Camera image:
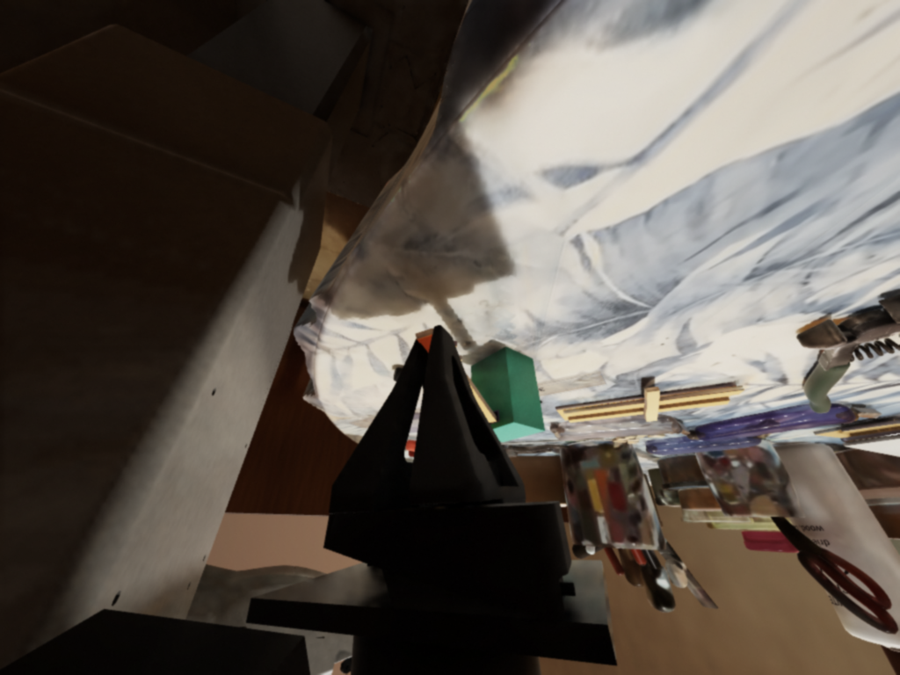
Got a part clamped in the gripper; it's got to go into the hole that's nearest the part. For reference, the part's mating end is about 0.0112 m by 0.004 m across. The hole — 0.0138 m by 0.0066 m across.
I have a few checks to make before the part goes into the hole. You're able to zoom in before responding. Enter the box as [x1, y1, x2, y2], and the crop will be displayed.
[450, 360, 550, 460]
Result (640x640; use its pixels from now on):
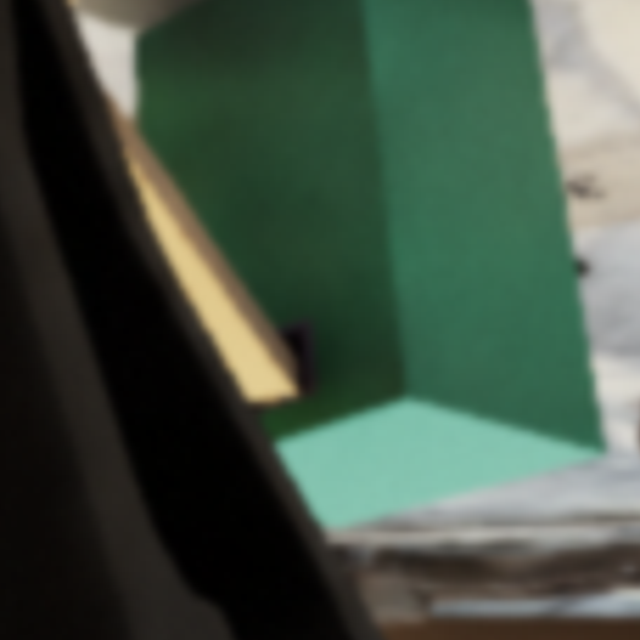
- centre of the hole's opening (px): [258, 374]
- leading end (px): [246, 385]
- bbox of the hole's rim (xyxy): [213, 329, 305, 414]
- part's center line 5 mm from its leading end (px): [231, 365]
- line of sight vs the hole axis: 48°
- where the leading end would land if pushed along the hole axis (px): [267, 390]
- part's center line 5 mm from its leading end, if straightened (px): [211, 376]

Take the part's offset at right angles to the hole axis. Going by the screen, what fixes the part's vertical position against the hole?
Bring it higher

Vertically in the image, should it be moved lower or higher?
Higher

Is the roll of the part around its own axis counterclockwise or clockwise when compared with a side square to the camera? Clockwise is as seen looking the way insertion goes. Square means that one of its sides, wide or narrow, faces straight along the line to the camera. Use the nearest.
clockwise

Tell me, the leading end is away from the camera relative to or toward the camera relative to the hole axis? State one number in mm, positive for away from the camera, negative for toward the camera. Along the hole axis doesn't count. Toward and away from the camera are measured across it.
-1.9

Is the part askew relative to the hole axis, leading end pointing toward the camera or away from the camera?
away
